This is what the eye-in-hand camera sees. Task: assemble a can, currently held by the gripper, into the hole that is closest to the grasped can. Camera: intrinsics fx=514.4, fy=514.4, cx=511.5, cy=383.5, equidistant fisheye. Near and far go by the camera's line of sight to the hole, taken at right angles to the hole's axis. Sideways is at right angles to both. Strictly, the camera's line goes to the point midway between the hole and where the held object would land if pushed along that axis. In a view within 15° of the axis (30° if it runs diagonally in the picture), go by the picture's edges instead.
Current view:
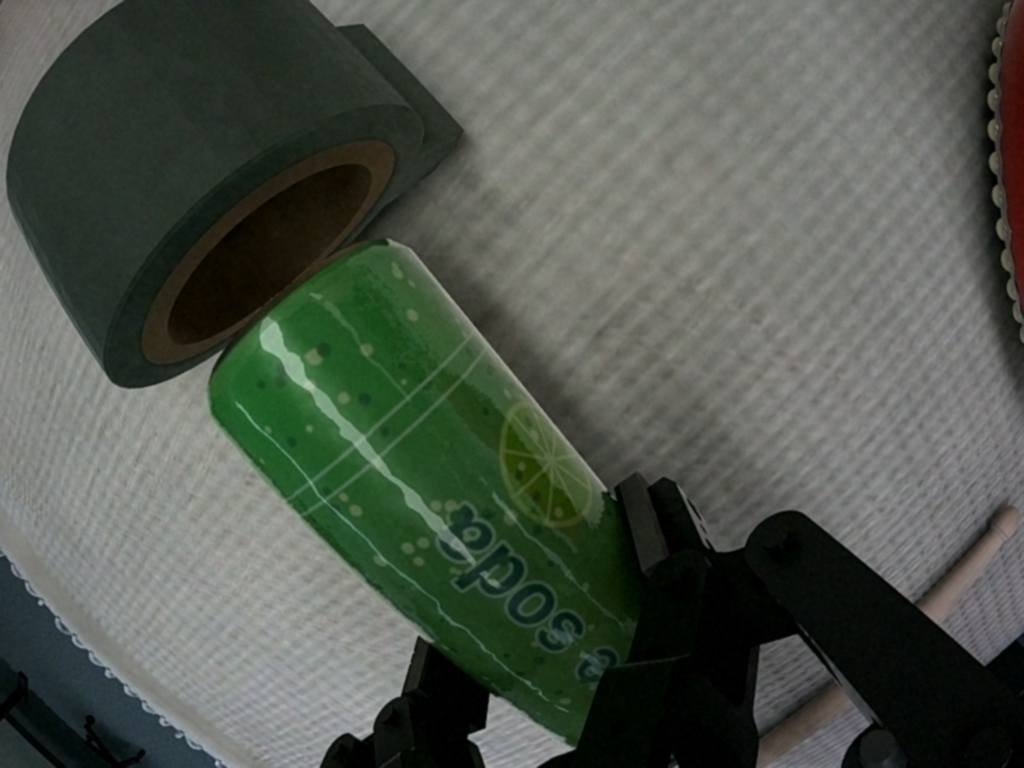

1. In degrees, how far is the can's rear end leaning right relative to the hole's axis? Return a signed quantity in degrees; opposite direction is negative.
-1
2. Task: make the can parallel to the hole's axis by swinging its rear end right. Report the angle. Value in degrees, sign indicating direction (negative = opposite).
1
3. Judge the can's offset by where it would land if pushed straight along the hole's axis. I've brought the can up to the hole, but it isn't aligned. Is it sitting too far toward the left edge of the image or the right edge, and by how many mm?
The left edge, 4 mm
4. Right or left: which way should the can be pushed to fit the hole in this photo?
It should be pushed to the right.
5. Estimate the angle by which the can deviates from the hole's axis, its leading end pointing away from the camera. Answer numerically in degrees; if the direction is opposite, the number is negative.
-1
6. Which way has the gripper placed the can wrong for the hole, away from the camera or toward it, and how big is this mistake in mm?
Toward the camera, 7 mm.
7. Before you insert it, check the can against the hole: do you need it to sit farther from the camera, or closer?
Farther
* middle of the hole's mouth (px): [272, 257]
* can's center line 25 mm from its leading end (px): [365, 399]
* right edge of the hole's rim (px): [371, 179]
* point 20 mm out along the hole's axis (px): [324, 321]
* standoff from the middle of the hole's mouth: 15 mm
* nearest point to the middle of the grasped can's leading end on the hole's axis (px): [310, 304]
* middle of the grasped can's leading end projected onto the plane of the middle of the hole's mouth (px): [252, 262]
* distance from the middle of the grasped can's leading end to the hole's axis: 8 mm
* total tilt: 1 degree
